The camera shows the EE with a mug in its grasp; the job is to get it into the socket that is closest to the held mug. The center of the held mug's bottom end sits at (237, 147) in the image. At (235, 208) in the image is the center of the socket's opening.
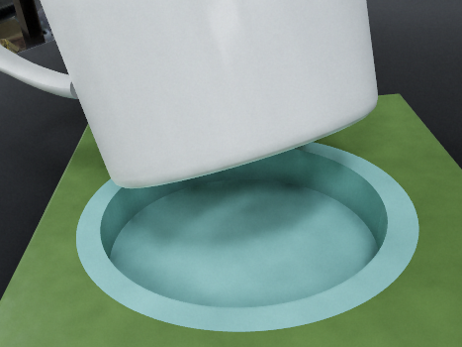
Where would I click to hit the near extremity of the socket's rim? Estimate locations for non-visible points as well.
(238, 310)
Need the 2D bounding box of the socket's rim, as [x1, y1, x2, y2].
[100, 145, 387, 307]
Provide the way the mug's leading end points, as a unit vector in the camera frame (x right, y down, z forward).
[0.31, 0.92, 0.24]
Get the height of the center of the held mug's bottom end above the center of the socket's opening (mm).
15.5
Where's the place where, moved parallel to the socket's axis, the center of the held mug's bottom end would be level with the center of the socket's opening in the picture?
(239, 195)
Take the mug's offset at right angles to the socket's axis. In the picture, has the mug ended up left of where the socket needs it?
No
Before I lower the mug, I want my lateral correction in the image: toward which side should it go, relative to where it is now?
The left.
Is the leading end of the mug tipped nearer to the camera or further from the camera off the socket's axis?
Nearer
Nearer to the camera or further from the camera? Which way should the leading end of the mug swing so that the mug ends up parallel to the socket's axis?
Further
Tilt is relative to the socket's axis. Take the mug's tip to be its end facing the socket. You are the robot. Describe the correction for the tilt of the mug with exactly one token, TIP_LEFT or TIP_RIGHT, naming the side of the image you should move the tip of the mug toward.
TIP_LEFT
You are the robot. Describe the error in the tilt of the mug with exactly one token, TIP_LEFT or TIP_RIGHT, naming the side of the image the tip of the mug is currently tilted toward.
TIP_RIGHT
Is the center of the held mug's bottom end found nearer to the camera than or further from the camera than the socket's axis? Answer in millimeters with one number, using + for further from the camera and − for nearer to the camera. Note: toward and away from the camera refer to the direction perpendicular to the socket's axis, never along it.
6.7
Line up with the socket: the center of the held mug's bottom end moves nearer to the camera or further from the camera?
Nearer
